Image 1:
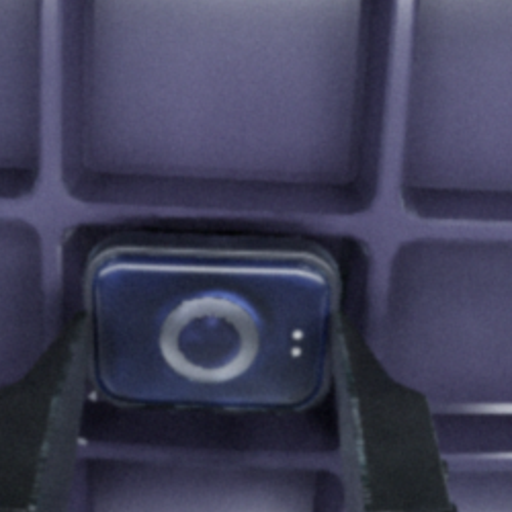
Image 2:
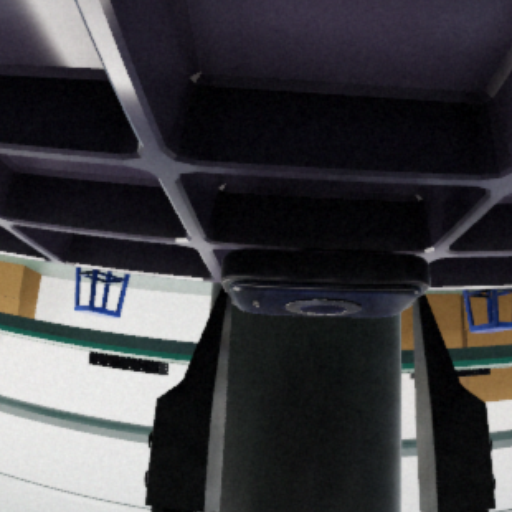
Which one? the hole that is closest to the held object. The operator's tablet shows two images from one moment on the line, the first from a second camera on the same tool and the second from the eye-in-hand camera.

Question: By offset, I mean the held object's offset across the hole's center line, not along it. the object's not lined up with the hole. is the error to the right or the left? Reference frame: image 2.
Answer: to the left

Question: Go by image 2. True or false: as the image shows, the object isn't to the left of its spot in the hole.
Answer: False

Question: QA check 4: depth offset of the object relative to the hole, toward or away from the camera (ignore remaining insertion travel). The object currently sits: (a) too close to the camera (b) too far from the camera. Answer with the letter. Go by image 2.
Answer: b

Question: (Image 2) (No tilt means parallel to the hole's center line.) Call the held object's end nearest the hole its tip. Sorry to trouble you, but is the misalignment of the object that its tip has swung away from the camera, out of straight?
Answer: Yes
